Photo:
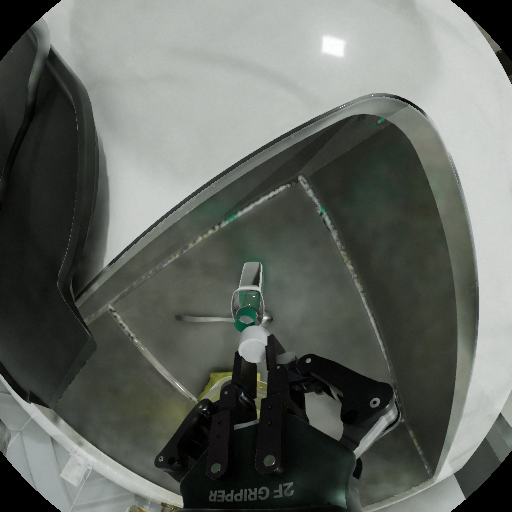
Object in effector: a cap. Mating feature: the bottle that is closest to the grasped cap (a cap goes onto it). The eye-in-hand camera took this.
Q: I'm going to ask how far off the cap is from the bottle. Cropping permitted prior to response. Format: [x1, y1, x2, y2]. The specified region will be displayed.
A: [210, 270, 310, 370]
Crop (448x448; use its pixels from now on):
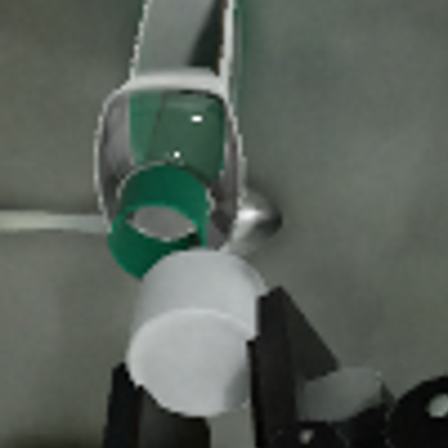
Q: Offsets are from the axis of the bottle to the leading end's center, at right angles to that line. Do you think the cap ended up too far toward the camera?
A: Yes
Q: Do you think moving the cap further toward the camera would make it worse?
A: Yes
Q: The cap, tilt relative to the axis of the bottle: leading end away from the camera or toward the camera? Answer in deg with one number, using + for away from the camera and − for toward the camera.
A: +1
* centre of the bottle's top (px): (157, 244)
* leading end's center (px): (203, 302)
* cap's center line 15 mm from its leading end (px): (198, 354)
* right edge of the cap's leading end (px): (268, 310)
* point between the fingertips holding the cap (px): (224, 360)
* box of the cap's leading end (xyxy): [137, 248, 269, 353]
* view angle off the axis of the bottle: 34°
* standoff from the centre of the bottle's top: 29 mm
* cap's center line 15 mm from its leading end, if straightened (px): (198, 356)
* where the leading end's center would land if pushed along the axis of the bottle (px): (211, 218)
